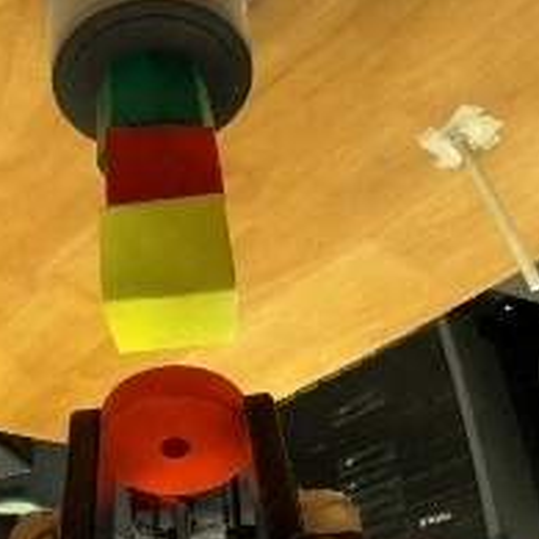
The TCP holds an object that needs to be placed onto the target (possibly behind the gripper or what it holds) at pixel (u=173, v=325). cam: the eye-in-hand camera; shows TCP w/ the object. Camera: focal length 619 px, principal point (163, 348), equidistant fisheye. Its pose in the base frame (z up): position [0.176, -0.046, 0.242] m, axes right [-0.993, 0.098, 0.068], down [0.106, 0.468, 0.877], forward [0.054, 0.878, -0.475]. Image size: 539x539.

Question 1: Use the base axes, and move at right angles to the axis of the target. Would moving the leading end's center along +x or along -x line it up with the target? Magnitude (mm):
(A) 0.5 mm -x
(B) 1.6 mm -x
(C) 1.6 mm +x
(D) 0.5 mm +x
B
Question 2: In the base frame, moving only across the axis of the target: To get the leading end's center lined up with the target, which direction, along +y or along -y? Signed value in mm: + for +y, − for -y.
+2.3
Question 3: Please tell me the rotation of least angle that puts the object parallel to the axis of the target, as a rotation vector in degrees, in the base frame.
[-21, 0, 0]
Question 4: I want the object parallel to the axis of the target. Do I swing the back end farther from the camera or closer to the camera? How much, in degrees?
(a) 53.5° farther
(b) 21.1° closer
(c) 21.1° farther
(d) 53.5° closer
c
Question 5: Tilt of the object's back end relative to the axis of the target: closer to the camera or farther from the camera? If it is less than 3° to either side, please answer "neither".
closer
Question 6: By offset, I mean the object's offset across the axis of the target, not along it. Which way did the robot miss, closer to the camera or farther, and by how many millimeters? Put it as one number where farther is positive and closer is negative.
-2.2 mm
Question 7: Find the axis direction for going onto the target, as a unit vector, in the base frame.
[0.00, 0.00, -1.00]
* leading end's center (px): (174, 418)
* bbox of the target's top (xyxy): [100, 289, 237, 355]
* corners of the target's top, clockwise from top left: (100, 304), (237, 289), (237, 343), (118, 355)
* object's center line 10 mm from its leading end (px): (176, 449)
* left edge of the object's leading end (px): (100, 423)
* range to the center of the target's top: 16.4 cm
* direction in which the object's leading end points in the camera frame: [-0.03, -0.65, 0.76]
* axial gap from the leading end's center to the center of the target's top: 27.3 mm
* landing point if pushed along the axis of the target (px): (166, 321)
